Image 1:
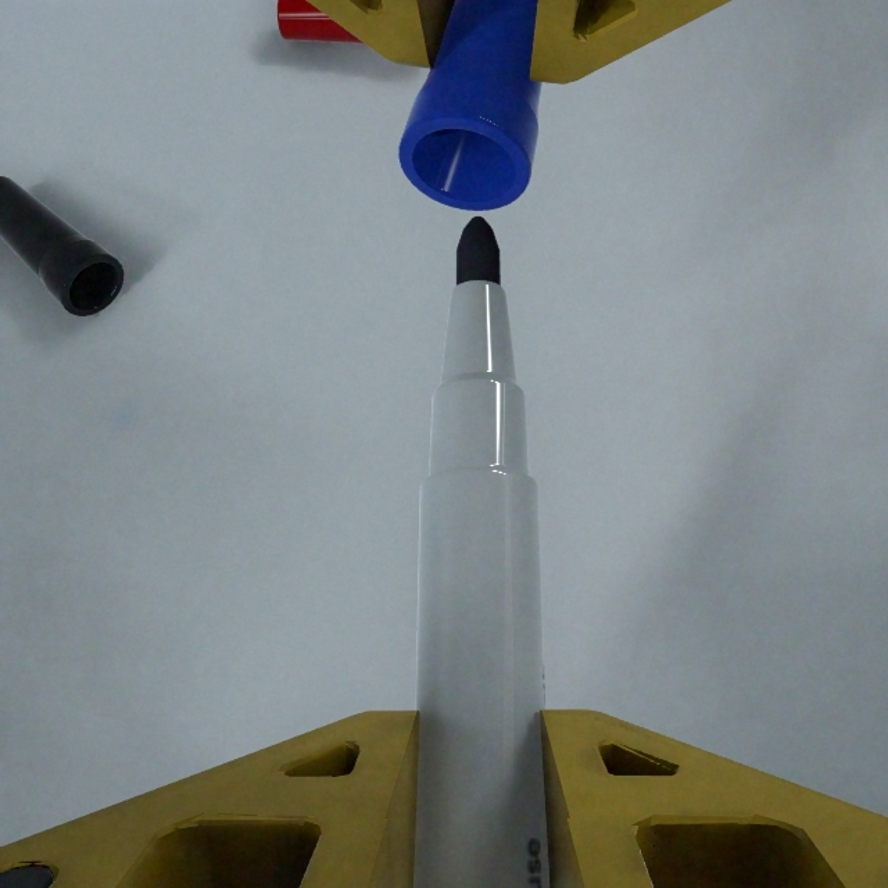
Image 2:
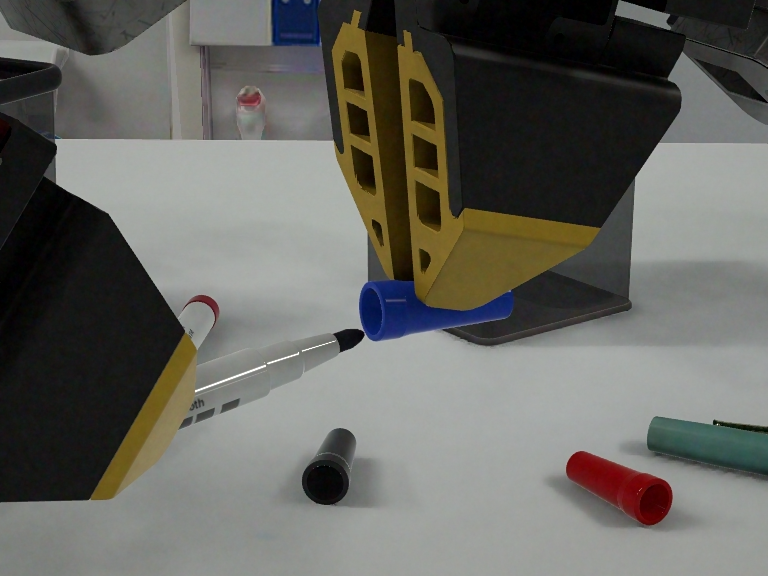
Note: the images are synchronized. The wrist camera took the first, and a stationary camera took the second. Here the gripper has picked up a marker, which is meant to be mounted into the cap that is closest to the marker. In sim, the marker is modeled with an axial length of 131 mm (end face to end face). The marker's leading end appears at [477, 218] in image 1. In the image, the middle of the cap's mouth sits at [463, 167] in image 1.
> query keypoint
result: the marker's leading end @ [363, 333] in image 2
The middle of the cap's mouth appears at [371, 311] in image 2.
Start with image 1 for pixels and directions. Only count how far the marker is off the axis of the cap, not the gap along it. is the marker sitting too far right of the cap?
yes
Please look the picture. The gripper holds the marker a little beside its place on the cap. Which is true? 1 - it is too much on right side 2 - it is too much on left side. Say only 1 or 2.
1
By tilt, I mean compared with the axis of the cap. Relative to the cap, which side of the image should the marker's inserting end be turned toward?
Right
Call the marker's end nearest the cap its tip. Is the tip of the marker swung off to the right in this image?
No.
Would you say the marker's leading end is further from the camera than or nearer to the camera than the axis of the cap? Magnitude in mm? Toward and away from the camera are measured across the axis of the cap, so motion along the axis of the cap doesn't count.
Further, 3.9 mm
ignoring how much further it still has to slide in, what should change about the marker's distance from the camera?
make it closer
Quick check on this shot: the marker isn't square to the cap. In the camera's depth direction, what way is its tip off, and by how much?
Toward the camera, 6°
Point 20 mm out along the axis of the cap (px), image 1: [421, 330]
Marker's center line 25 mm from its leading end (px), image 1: [479, 444]
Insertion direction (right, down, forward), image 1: [0.21, -0.88, 0.43]
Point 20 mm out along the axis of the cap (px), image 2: [290, 319]
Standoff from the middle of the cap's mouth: 2.7 mm
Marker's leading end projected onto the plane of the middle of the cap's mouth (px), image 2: [374, 332]
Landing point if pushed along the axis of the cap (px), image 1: [482, 198]
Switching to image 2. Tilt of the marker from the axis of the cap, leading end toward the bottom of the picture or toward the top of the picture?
Up
